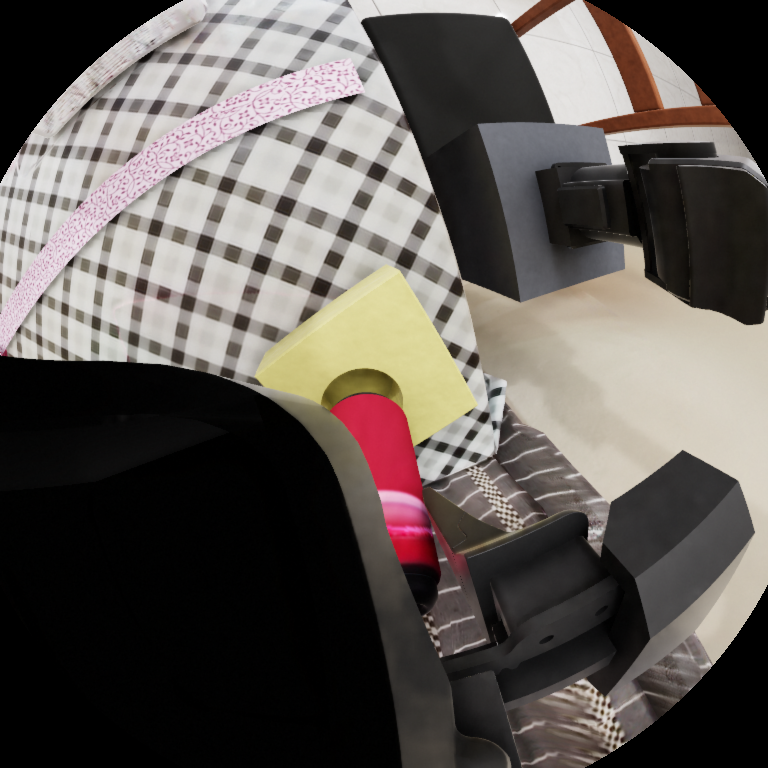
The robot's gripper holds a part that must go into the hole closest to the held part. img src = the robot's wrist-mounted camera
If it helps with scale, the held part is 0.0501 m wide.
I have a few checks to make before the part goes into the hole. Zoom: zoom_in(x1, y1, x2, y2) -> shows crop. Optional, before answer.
zoom_in(280, 350, 430, 500)
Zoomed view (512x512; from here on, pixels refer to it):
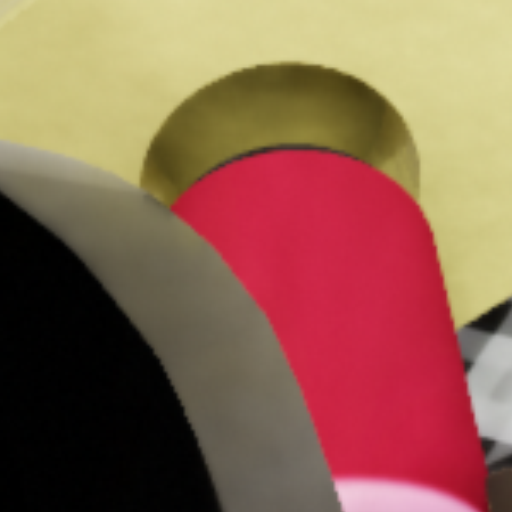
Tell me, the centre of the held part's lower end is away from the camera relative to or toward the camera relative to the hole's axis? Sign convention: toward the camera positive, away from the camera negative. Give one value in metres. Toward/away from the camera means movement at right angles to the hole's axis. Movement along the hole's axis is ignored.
-0.0080
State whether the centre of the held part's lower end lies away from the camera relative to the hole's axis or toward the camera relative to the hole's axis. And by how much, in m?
0.0080 m away
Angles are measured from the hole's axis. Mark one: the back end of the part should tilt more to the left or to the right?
right
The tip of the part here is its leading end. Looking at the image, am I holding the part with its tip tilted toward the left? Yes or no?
No
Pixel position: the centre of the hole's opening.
[281, 191]
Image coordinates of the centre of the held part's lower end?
[289, 249]
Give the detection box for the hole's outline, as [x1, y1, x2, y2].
[139, 62, 420, 303]
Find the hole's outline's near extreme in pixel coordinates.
[255, 65]
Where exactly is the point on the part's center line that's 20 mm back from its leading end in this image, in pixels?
[298, 321]
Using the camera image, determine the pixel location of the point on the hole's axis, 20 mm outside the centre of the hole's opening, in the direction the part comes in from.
[296, 256]
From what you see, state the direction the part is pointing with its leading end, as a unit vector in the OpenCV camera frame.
[-0.12, -0.47, 0.87]
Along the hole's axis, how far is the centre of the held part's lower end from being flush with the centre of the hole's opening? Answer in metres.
0.0068 m
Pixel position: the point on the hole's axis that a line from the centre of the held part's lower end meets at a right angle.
[286, 212]
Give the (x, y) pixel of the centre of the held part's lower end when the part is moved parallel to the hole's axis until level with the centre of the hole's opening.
[284, 228]
